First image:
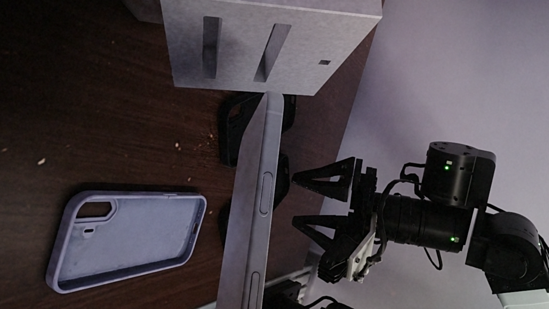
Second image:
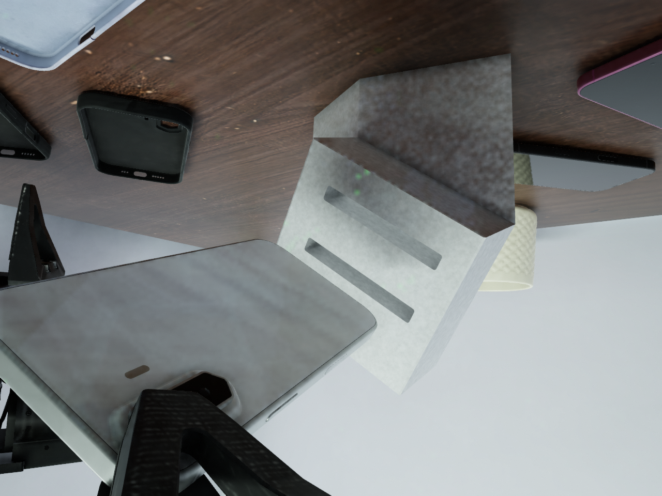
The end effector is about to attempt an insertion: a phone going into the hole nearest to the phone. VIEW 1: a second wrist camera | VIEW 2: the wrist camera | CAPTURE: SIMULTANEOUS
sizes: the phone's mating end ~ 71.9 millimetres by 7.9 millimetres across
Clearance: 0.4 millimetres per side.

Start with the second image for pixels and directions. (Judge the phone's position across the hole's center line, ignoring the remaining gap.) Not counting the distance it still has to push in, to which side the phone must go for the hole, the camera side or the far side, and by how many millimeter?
To the far side, 2 mm.

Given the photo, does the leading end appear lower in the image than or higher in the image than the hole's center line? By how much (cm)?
higher, 0.4 cm

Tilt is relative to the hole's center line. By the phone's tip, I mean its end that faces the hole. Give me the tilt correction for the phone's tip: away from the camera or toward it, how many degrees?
Toward the camera, 12°

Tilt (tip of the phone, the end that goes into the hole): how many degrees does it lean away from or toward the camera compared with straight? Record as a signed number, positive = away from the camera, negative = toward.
12°

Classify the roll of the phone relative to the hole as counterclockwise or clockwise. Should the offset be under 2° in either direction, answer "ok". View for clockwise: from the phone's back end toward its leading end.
clockwise

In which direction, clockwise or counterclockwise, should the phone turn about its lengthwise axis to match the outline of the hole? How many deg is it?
counterclockwise, 4°
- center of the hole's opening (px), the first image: (269, 57)
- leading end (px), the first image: (260, 114)
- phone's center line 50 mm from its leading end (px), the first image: (248, 204)
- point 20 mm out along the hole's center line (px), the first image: (269, 92)
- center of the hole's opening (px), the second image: (356, 278)
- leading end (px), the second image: (320, 282)
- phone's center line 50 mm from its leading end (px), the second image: (265, 305)
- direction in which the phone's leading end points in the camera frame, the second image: [0.41, -0.12, 0.91]
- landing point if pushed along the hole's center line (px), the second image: (356, 268)
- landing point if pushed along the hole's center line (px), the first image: (260, 58)

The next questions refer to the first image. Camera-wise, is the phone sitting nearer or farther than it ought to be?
farther

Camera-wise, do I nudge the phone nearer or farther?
nearer

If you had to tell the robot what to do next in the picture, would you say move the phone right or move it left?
I'd say move it right.
